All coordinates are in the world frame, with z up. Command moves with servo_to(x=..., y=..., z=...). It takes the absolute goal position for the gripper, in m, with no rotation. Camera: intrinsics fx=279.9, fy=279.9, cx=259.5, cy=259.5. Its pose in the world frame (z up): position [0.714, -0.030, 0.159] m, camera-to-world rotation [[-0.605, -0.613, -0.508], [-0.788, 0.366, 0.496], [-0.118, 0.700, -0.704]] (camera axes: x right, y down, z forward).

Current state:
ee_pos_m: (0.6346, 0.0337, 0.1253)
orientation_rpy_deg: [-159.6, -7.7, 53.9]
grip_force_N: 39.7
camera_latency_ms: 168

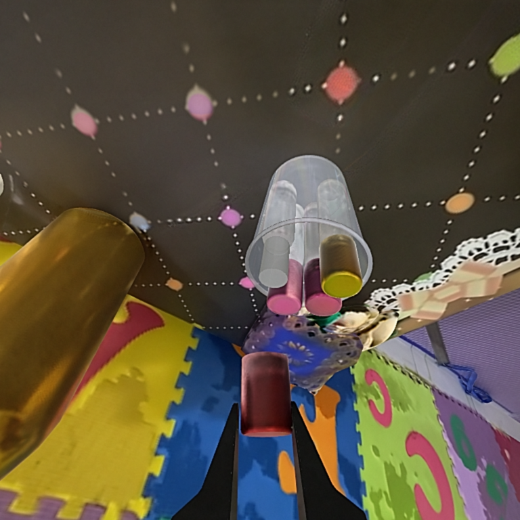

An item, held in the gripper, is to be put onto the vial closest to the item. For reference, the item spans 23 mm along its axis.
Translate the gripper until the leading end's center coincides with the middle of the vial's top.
servo_to(x=0.6399, y=0.0297, z=0.0918)

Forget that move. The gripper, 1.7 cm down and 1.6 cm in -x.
servo_to(x=0.6186, y=0.0337, z=0.1083)
